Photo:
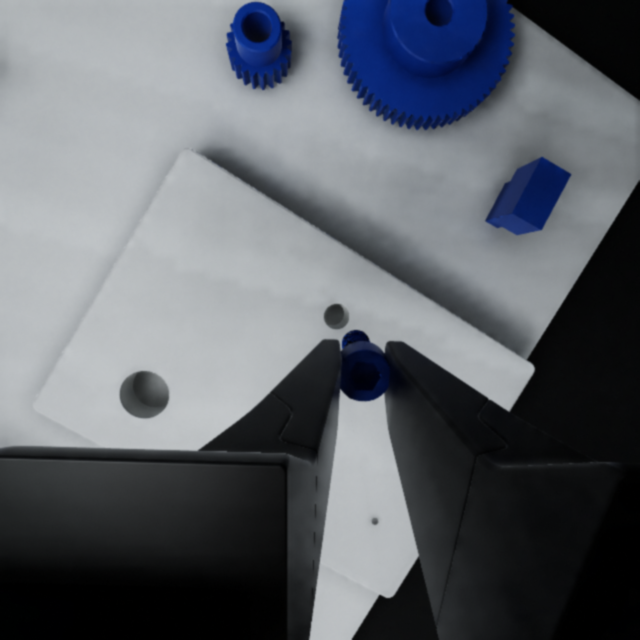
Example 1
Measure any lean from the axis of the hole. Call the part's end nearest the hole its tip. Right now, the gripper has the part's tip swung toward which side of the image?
Right
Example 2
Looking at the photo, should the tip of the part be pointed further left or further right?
It should be pointed further left.
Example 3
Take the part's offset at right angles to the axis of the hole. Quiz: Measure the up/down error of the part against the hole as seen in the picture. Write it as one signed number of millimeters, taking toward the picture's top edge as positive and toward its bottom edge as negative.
-5 mm
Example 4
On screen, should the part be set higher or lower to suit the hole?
higher
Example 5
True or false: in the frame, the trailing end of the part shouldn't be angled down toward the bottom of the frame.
True
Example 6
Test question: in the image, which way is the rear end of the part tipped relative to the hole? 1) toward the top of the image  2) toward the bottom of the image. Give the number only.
2
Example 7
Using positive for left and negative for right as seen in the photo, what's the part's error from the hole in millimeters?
-2 mm
